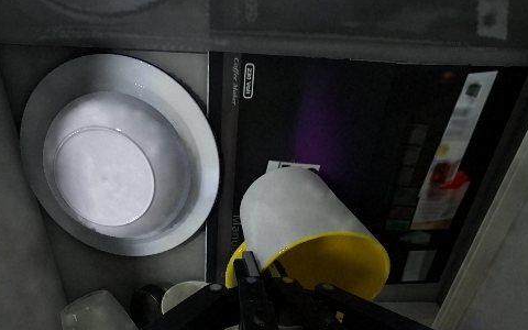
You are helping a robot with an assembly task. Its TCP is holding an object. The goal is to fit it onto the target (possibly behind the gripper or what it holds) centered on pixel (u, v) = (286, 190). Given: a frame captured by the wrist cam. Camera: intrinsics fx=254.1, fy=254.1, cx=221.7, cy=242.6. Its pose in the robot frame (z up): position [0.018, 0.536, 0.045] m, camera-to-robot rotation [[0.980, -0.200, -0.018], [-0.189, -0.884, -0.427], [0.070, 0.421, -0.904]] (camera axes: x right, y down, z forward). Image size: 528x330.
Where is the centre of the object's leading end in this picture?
[283, 208]

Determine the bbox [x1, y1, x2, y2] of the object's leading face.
[240, 166, 327, 243]

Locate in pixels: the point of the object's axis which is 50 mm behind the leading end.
[298, 241]

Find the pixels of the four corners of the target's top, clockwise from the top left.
[207, 49], [397, 62], [337, 282], [204, 283]

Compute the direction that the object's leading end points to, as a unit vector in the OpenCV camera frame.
[-0.05, -0.60, 0.79]

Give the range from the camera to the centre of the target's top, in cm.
25.4 cm

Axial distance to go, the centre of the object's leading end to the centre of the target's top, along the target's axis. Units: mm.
Hard to tell from this far: probably 13 to 39 mm. A closer look would help.

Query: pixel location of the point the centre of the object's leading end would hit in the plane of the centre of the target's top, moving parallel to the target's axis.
[278, 203]

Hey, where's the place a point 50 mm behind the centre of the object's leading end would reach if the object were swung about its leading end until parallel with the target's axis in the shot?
[302, 229]

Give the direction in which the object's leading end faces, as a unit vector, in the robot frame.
[0.06, 0.20, -0.98]

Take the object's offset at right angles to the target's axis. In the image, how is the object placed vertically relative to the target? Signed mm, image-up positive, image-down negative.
-12.9 mm

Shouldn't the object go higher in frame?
Yes

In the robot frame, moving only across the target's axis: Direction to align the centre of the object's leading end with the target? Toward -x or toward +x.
+x

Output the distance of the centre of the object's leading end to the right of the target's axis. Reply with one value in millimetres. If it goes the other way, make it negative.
-6.2

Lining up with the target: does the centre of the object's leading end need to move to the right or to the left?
Right

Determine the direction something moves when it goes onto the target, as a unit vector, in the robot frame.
[0.00, 0.00, -1.00]

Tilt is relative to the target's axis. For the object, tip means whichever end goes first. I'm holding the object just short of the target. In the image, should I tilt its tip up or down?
Down

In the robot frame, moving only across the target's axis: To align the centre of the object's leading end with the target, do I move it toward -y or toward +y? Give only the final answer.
+y
